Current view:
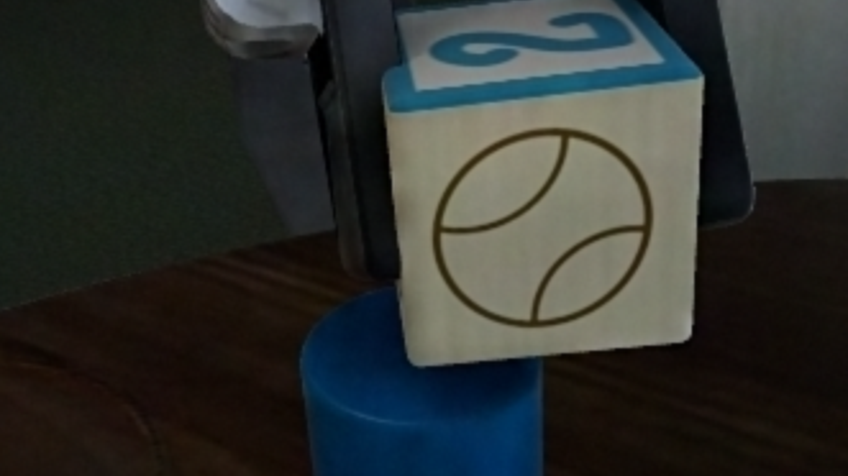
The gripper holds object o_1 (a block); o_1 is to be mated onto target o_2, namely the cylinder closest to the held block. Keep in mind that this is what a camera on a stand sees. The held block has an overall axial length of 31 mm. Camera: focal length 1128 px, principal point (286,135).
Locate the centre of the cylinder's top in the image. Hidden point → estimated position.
(418,347)

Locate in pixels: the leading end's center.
(525,284)

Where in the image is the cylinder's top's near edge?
(416,428)

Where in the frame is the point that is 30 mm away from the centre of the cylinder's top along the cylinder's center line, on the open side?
(403,126)

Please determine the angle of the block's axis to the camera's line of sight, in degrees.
56.8

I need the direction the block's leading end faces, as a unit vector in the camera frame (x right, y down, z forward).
[0.11, 0.90, 0.42]

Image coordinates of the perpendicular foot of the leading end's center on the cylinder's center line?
(414,290)

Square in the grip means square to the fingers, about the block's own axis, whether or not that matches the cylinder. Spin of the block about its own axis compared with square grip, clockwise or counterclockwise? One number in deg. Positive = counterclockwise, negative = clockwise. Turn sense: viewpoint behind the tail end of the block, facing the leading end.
-6.6
